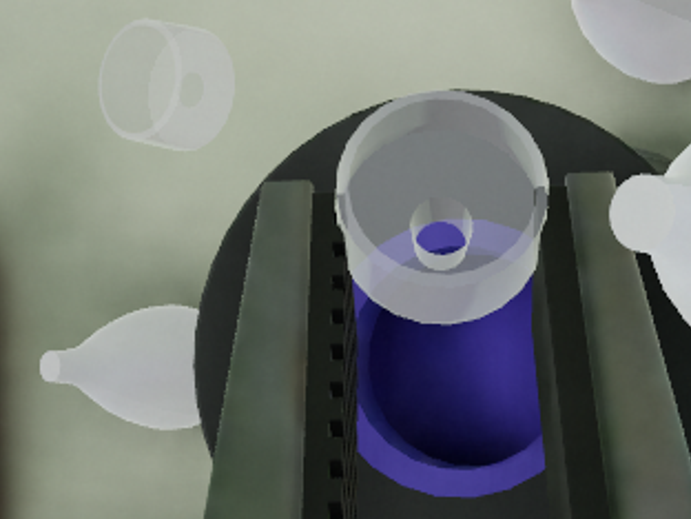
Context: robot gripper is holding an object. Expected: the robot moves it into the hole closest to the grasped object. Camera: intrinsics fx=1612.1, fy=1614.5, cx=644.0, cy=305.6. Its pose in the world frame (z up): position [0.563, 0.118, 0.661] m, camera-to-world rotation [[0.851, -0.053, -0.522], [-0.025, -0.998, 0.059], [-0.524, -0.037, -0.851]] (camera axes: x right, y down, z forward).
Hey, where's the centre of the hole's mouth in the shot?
[460, 357]
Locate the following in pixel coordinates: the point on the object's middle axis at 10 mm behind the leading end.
[442, 211]
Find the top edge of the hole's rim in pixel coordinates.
[461, 245]
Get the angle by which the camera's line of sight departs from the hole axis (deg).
8
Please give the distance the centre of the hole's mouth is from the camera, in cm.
17.8 cm
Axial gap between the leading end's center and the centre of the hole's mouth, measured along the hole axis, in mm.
Unclear when looking along the axis: about 8 to 27 mm. A side view would settle it.
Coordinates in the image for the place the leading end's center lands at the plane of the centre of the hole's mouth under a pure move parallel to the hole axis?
[462, 259]
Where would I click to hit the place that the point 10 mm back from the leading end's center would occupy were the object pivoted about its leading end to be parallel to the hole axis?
[424, 235]
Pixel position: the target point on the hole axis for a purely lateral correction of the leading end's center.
[438, 353]
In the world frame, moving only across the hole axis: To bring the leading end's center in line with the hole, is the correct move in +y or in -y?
-y
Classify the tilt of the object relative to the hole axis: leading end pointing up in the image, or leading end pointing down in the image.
Down
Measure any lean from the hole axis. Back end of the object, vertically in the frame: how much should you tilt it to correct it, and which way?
13°, down
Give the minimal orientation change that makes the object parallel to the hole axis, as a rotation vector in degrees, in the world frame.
[11, -10, -7]
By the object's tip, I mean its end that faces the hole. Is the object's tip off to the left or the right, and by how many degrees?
The left, 9°
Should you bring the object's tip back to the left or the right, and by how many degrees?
The right, 9°
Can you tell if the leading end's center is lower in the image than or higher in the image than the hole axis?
Higher
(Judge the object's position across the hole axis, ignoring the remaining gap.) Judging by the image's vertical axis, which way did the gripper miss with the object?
Up
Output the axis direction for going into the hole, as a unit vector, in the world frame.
[-0.50, 0.00, -0.87]
